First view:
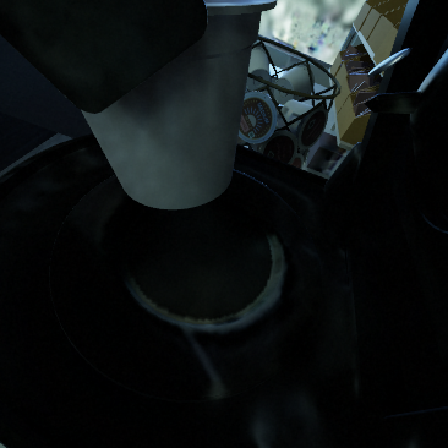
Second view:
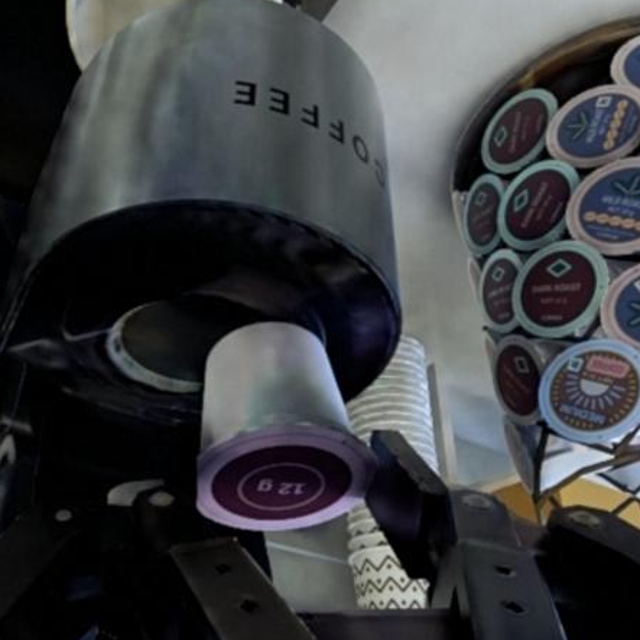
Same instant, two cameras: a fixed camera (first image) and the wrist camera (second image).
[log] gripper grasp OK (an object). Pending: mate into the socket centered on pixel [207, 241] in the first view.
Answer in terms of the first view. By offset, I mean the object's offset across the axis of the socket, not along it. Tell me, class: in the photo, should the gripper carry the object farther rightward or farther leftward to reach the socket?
It should carry it farther rightward.
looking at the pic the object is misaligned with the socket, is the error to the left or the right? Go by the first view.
to the left
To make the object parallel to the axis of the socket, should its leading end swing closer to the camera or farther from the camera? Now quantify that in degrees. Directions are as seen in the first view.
farther, 3 degrees
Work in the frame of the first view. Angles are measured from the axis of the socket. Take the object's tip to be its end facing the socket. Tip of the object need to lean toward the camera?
No
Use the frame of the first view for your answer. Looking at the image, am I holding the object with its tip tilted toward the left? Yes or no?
No
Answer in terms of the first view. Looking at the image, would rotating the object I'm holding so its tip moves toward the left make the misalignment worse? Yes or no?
No
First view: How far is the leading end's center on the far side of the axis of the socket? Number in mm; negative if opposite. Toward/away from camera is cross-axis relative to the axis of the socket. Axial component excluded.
21
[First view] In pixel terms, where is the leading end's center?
(178, 174)
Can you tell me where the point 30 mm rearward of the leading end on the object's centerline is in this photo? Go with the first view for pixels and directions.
(161, 69)
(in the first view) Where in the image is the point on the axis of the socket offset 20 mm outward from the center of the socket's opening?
(219, 198)
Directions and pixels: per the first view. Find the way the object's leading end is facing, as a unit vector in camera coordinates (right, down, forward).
[-0.06, 0.63, 0.77]
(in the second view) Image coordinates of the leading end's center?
(265, 364)
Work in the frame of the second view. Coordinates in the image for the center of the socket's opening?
(192, 353)
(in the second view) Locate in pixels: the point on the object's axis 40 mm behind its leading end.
(279, 472)
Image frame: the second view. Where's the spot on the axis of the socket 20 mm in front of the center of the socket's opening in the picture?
(186, 406)
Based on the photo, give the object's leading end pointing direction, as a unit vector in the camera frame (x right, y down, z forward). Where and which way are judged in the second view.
[-0.02, -0.77, 0.64]
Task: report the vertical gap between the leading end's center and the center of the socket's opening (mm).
7 mm
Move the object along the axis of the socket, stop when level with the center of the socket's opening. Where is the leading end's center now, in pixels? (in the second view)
(266, 345)
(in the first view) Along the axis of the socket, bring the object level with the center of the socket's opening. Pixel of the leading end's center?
(177, 189)
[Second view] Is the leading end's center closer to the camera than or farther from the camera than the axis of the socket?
closer
